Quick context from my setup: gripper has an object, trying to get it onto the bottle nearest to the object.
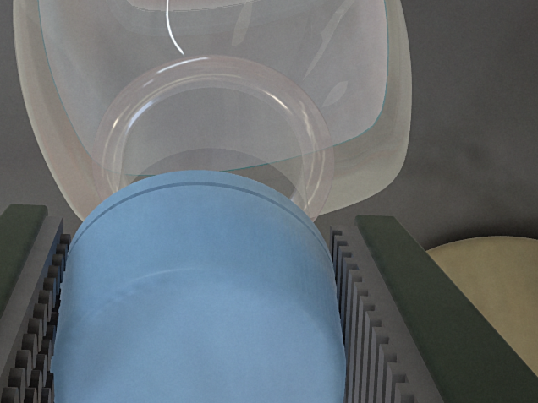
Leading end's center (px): (197, 283)
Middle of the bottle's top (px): (212, 168)
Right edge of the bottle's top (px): (335, 170)
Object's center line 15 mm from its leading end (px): (197, 368)
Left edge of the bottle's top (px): (90, 165)
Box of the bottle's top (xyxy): [91, 58, 334, 269]
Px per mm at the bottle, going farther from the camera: 6.3
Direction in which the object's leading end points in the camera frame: [0.07, -0.47, 0.88]
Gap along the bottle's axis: 0.0304 m
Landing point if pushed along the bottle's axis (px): (200, 157)
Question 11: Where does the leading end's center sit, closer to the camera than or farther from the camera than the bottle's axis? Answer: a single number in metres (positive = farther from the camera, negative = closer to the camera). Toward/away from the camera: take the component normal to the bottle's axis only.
-0.0017
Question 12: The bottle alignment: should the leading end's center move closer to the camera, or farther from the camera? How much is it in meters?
Farther, 0.0017 m
